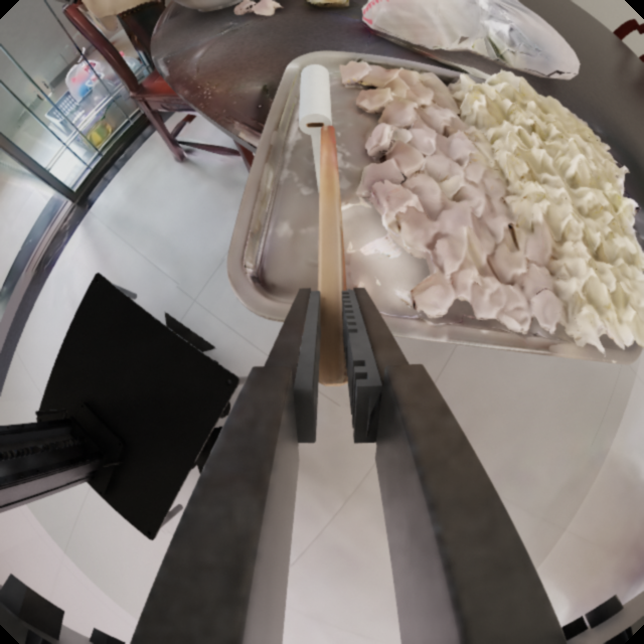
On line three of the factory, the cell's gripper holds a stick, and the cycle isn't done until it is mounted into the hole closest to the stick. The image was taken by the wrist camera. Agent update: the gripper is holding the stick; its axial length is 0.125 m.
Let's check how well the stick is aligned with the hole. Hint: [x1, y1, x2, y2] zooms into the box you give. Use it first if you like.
[260, 90, 370, 200]
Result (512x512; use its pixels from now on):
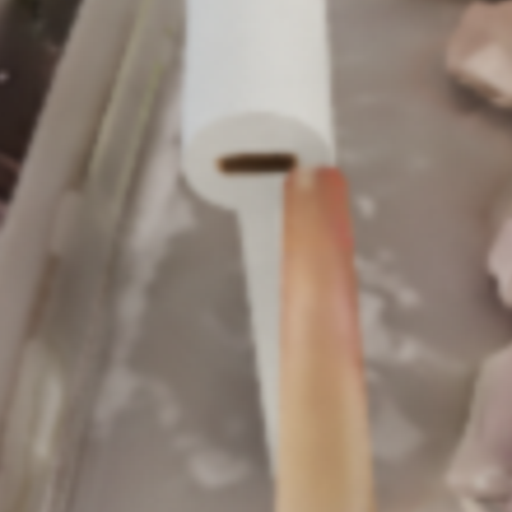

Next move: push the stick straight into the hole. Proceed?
Not yet. Swing the stick's tail end 13° away from the camera, pivoting on its leading end. Move the stick 6.3 mm left. Then guide it straight in.
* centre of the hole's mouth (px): (257, 163)
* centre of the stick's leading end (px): (315, 172)
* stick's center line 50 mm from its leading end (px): (324, 468)
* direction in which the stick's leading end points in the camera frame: [0.00, -0.93, 0.38]
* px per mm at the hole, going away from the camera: 6.2
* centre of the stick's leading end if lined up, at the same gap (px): (257, 174)
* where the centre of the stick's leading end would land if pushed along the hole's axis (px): (314, 162)
